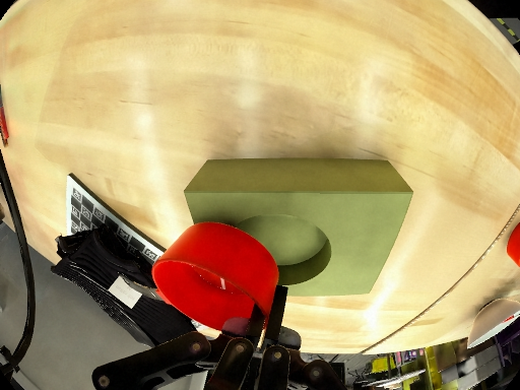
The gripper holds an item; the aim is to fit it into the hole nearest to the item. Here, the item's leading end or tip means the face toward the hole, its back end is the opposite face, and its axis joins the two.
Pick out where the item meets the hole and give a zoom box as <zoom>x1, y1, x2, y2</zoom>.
<zoom>110, 80, 400, 370</zoom>
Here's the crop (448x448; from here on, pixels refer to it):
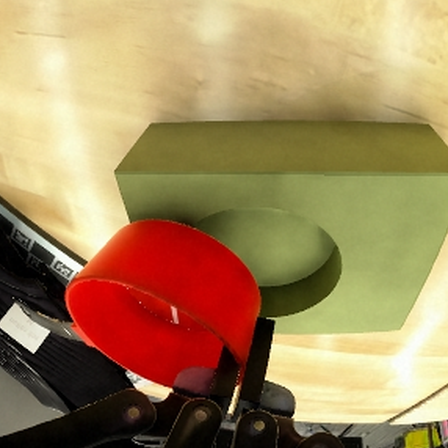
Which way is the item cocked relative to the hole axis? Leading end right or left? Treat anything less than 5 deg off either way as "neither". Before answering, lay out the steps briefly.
Leading end at (182, 282)
30 mm back along its center line: (152, 336)
If it were straight, that would be at (164, 341)
The difference has a component of 12.6 px left
At about 2.63 px/mm, that's 12.6 / 2.63 = 4.8 mm
Its back end leans asin(4.8 / 30) = 9° that way, so its leading end points right
=> Right
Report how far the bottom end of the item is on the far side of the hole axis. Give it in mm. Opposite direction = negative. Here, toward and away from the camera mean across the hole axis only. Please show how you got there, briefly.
Leading end at (182, 282), hole at (257, 272)
Gap along the axis ≈ 8.1 mm
Pushed straight in, it lands at (186, 268)
Its miss has a component of 9.3 px away from the camera
Scale that way ≈ 1.44 px/mm
Offset = 9.3 / 1.44 = 6.5 mm
=> 6.5
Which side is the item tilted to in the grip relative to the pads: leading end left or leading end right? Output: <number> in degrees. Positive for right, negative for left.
3
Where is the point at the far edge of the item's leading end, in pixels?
(179, 323)
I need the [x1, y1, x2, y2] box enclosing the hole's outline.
[175, 206, 341, 318]
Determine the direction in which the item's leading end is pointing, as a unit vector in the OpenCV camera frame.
[0.27, -0.49, 0.83]
